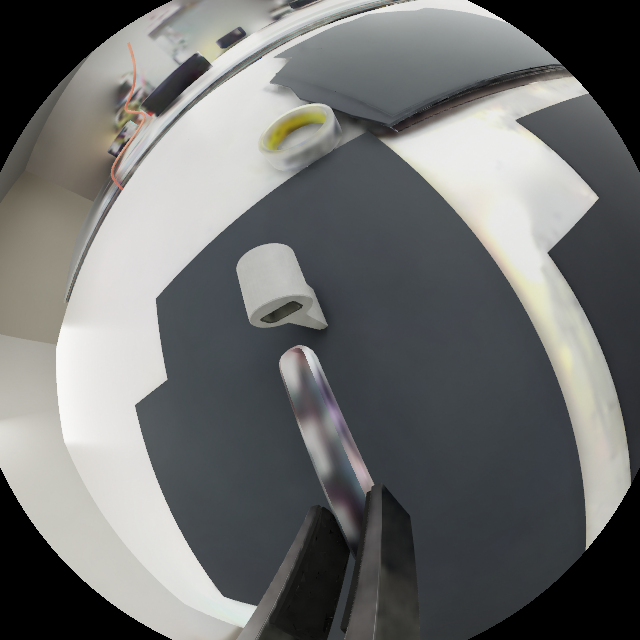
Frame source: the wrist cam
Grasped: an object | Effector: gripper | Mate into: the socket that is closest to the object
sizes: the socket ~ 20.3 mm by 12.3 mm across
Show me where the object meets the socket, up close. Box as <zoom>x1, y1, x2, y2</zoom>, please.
<zoom>190, 230, 440, 480</zoom>
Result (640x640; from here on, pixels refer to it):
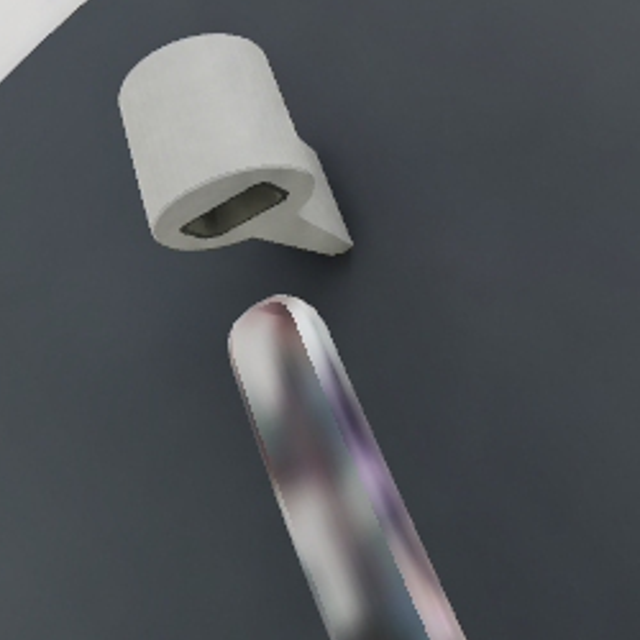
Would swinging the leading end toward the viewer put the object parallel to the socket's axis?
yes
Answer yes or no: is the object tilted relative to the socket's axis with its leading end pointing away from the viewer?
yes
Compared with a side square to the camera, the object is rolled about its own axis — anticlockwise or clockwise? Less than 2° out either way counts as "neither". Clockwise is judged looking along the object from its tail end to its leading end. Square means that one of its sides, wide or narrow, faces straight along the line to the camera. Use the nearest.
anticlockwise
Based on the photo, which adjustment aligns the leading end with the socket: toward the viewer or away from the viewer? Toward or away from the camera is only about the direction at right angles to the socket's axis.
away
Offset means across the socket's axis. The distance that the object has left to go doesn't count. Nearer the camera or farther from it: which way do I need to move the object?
Farther from it.
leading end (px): [265, 310]
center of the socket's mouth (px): [235, 212]
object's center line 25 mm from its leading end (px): [308, 424]
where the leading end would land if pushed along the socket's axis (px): [228, 200]
